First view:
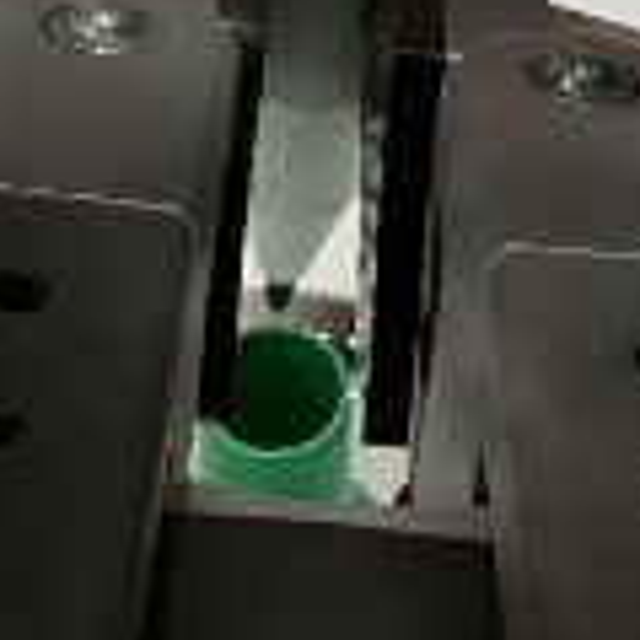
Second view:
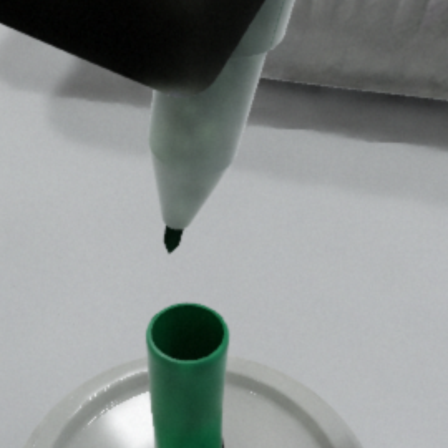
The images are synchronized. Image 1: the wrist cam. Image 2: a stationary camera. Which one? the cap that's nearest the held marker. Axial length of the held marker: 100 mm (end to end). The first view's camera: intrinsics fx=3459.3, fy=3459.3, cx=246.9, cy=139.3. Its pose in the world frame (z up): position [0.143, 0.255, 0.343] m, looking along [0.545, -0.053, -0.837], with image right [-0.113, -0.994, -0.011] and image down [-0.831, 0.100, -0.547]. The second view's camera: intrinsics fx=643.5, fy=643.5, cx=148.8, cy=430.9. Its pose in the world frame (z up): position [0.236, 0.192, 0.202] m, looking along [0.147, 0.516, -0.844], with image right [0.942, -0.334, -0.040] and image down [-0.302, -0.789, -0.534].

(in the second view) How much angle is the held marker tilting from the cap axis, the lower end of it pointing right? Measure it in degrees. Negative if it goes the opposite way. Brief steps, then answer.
Lower end at [168, 255]
10 mm back along its center line: [184, 179]
If it were straight, that would be at [167, 175]
The difference has a component of 17.5 px right
At about 10.37 px/mm, that's 17.5 / 10.37 = 1.7 mm
Its back end leans asin(1.7 / 10) = 10° that way, so its lower end points left
Final answer: -10
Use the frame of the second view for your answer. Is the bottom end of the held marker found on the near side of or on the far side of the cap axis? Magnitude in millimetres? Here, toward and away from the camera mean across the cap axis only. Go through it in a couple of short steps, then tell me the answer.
The second view: lower end at [168, 255], cap at [187, 332]
The first view: lower end at [276, 316], cap at [273, 389]
Let g be the gap along the axis, d the offset away from the second view's camera, and s the offset to the right in the second view
s ≈ -2.2 mm
In the second view it looks 8.4 mm out along the axis: 0.66 g + 0.75 d + 0.02 s = 8.4
In the first view it looks 0.2 mm across the axis (right is positive): -0.97 d + 0.25 s = 0.2
Solving: g = 13.7 mm, d = -0.8 mm
Final answer: 0.8 mm to the near side
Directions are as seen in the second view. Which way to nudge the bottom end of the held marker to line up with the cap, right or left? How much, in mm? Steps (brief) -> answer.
Lower end at [168, 255], cap at [187, 332]
Gap along the axis ≈ 13.7 mm
Pushed straight in, it lands at [170, 337]
Its miss has a component of 17.2 px left
Scale that way ≈ 7.82 px/mm
Offset = 17.2 / 7.82 = 2.2 mm
Final answer: 2.2 mm right
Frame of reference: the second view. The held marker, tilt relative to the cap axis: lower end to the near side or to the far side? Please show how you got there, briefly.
If it were straight, the held marker would be seen about 48° from end-on
It's seen about 46° from end-on
Its back end leans 48 - 46 = 2° to the near side, so its lower end points to the far side
Final answer: far side
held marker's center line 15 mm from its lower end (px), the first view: [295, 160]
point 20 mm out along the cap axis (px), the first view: [271, 233]
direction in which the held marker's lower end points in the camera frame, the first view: [-0.07, 0.67, 0.74]
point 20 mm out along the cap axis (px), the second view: [189, 201]
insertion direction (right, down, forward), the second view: [0.04, 0.53, 0.84]
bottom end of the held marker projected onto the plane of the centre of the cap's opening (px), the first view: [277, 420]
